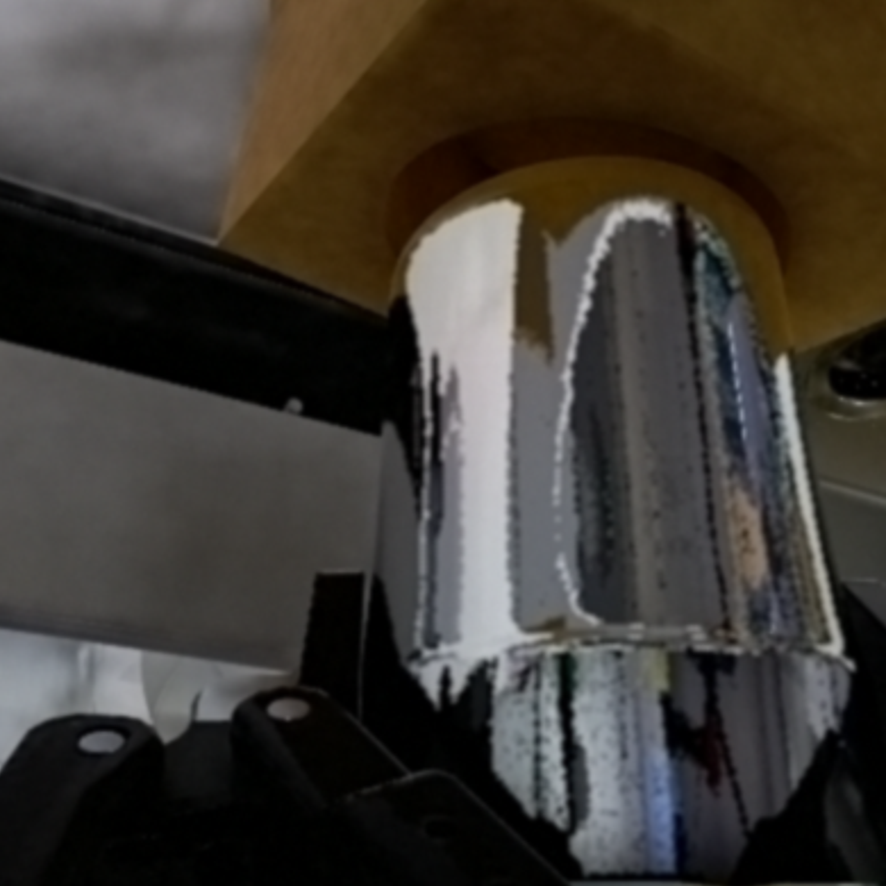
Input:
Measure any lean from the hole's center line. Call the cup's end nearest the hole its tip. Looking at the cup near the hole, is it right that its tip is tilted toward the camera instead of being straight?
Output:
No
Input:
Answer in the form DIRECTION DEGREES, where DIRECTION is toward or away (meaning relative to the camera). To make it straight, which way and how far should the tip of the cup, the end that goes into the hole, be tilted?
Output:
toward 3
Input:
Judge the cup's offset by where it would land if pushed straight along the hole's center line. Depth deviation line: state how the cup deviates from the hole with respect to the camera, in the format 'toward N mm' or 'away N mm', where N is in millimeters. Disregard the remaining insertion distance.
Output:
toward 4.8 mm
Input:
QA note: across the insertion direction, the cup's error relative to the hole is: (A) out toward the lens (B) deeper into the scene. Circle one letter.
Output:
A
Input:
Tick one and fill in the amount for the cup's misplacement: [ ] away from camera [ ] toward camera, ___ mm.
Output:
Toward camera, 4.8 mm
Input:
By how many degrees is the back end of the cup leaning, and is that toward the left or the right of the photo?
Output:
10°, toward the right.
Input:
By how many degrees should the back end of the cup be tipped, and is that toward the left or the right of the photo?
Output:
10°, toward the left.
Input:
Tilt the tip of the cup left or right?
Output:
Right
